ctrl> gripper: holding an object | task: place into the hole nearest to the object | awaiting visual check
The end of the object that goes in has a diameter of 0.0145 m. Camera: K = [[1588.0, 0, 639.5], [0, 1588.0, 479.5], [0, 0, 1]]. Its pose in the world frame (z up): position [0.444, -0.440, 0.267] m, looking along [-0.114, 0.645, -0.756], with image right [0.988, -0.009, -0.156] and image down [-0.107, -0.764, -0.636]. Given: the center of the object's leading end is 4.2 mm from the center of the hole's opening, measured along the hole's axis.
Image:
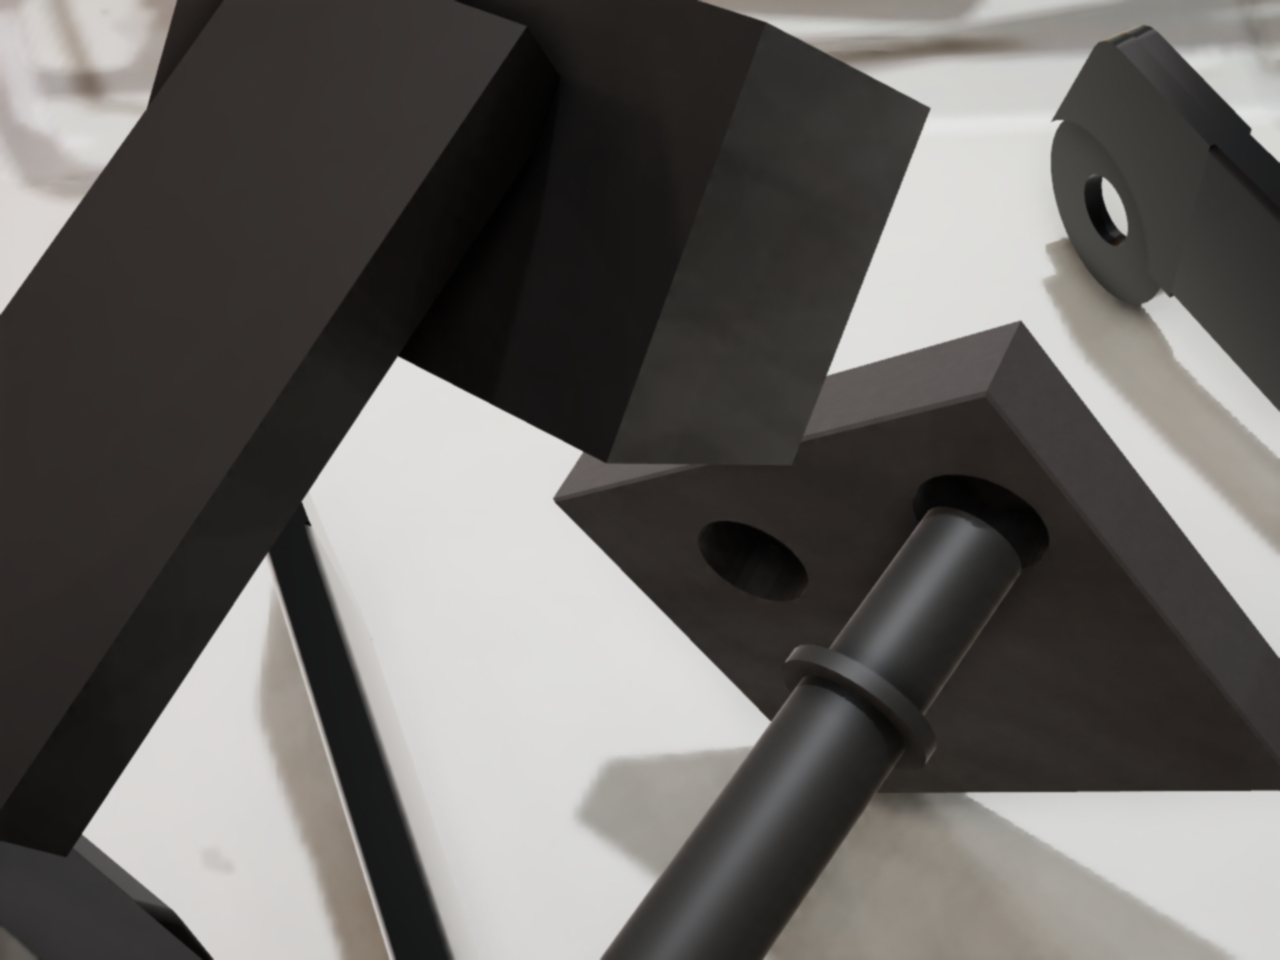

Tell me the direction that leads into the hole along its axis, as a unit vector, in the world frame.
[0.46, 0.89, 0.00]
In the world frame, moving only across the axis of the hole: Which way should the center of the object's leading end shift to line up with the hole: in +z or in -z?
-z
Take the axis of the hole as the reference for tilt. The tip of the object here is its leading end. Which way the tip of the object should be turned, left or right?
It should be turned to the left.
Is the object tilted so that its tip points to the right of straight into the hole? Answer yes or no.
yes
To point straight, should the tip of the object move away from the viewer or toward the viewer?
away
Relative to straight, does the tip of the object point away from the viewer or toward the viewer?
toward
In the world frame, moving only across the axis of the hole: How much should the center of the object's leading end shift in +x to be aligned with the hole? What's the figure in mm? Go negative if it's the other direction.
0
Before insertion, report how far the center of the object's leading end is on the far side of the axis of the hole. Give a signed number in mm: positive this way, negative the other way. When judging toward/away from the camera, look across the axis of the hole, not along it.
-1
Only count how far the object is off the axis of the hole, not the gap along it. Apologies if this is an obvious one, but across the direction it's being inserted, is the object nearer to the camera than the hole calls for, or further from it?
nearer
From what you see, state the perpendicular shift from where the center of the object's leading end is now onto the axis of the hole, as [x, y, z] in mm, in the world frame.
[-0.4, 0.2, -0.8]
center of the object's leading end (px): (972, 543)
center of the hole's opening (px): (979, 523)
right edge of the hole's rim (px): (1046, 553)
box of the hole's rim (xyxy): [912, 474, 1049, 569]
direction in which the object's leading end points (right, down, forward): [0.59, -0.72, 0.36]
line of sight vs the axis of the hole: 54°
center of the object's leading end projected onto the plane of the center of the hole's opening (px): (983, 520)
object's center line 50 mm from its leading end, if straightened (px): (825, 863)
